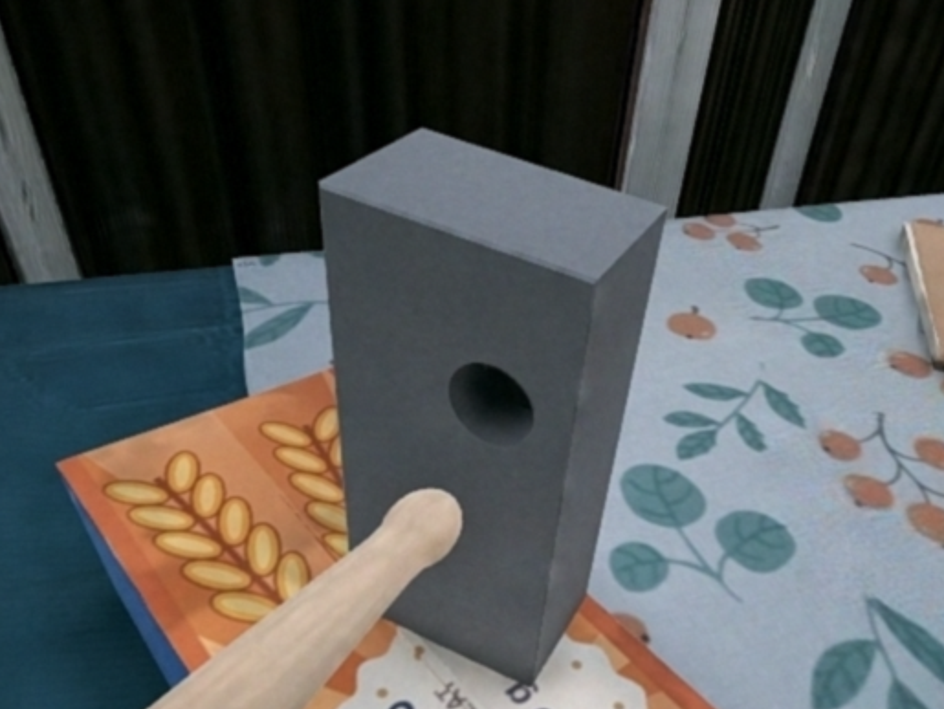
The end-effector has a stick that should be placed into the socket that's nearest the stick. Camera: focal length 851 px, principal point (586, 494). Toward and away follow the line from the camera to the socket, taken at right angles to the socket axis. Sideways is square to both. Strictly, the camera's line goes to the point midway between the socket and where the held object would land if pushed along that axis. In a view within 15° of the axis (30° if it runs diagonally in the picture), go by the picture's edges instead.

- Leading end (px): (451, 500)
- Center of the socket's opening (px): (490, 405)
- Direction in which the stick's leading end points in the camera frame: [0.55, -0.61, 0.57]
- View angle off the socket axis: 45°
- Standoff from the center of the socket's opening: 19 mm
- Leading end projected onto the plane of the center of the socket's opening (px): (506, 437)
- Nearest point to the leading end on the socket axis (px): (432, 466)
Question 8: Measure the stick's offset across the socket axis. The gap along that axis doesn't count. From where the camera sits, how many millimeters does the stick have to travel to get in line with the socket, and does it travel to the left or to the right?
6 mm, to the left
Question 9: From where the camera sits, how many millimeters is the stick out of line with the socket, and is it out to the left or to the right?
6 mm, to the right
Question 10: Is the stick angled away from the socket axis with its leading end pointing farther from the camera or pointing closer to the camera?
Closer
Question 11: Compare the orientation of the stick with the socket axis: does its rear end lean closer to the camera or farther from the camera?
Farther
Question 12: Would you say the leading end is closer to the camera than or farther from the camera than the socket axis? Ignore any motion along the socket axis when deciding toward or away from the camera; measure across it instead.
Farther
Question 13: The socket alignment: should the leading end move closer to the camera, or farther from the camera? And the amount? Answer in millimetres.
Closer, 3 mm
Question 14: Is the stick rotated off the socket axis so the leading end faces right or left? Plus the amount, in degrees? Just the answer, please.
Right, 4°
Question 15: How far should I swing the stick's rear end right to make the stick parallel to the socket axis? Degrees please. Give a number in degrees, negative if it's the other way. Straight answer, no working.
4
